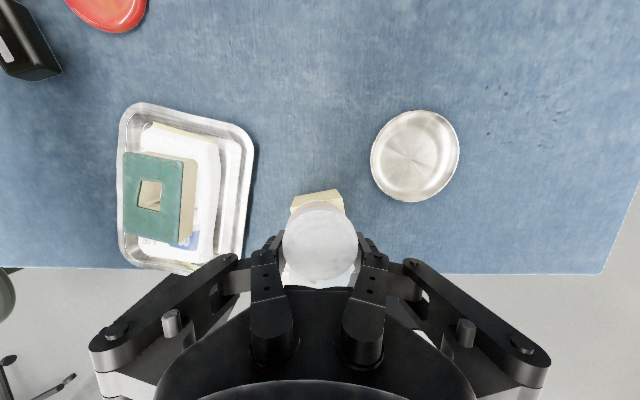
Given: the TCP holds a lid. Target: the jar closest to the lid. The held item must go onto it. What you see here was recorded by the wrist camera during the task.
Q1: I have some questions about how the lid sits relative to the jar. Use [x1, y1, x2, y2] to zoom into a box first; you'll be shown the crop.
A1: [220, 150, 440, 370]
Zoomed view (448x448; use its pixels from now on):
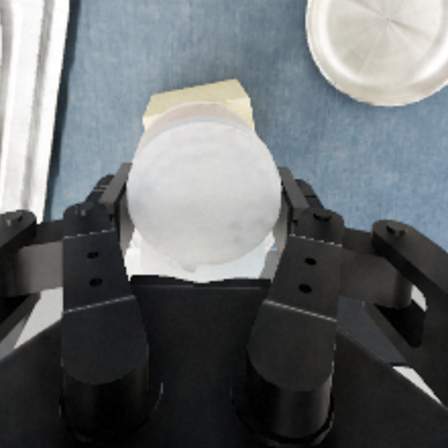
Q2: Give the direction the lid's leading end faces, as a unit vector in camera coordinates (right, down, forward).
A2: [0.01, -0.22, 0.97]
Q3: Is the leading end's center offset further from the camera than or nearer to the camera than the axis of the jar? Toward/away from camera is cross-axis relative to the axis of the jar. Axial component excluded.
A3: Nearer
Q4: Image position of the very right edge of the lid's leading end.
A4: (277, 180)
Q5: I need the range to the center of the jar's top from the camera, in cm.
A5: 15.9 cm
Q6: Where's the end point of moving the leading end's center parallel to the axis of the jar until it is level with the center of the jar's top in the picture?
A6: (204, 182)
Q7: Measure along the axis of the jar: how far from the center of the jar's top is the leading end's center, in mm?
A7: 2.3 mm
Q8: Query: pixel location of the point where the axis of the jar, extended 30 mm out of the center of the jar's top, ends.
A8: (207, 315)
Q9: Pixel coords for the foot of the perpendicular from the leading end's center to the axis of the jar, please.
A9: (203, 258)
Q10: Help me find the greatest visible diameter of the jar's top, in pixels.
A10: 127
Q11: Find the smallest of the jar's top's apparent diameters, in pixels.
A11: 111
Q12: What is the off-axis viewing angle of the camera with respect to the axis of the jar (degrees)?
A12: 35
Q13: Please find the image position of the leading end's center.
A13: (204, 184)
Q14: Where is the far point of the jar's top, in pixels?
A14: (207, 309)
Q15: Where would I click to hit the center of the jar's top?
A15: (203, 255)
